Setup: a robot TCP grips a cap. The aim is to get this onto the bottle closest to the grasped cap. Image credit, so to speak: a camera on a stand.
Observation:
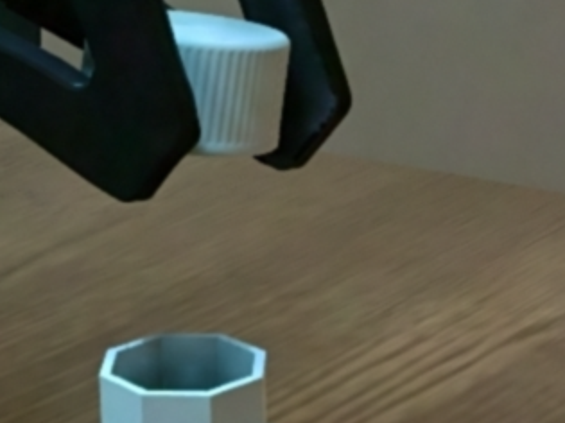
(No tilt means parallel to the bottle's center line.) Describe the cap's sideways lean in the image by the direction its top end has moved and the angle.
Right, 9°

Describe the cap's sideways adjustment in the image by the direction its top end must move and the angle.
Left, 9°

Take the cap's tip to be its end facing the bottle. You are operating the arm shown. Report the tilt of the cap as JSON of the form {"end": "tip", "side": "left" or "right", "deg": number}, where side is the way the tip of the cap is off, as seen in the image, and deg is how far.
{"end": "tip", "side": "left", "deg": 9}

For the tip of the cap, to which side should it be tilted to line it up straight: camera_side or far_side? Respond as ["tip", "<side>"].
["tip", "far_side"]

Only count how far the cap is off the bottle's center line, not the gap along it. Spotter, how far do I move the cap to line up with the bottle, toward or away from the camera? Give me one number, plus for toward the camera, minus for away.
+17.8 mm

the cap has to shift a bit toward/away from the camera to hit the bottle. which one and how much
toward, 17.8 mm

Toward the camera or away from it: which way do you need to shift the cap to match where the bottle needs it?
Toward
